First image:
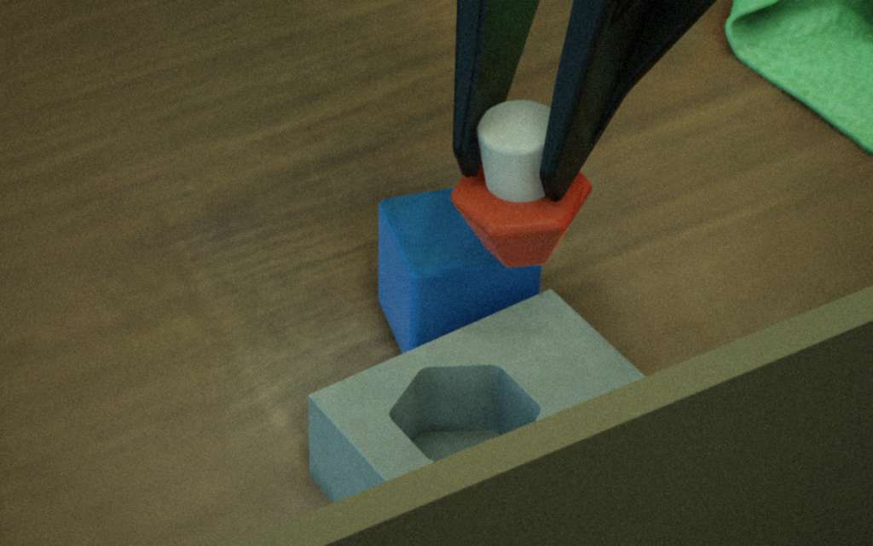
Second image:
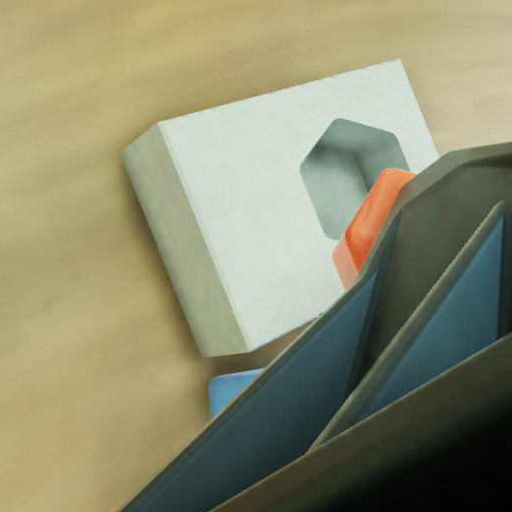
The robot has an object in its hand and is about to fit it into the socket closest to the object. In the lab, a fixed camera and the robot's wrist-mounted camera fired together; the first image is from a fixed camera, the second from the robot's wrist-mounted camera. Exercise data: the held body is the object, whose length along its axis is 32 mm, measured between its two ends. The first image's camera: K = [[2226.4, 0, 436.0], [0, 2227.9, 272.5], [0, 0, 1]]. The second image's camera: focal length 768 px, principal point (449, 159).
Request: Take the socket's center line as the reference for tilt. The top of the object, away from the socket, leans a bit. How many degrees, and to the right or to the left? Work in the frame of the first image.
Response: 4° to the left
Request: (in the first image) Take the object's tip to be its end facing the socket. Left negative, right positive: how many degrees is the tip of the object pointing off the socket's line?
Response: 4°
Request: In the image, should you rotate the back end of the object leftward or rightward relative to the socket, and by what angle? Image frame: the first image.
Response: Rightward, 4°
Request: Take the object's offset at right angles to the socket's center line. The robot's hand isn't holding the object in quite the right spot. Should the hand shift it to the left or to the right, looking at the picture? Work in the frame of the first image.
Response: It should shift it to the left.
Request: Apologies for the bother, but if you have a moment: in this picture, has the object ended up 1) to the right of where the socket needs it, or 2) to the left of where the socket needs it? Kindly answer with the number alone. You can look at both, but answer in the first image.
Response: 1
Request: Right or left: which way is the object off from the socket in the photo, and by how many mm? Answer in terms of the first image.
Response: Right, 10.2 mm
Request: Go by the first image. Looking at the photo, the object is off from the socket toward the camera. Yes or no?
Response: No
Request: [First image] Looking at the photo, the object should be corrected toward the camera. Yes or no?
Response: Yes
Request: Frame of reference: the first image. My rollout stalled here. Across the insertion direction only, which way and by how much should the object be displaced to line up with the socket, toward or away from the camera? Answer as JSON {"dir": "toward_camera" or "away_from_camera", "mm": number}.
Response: {"dir": "toward_camera", "mm": 24.8}
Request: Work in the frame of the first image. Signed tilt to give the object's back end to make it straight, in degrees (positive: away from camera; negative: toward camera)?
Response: +2°
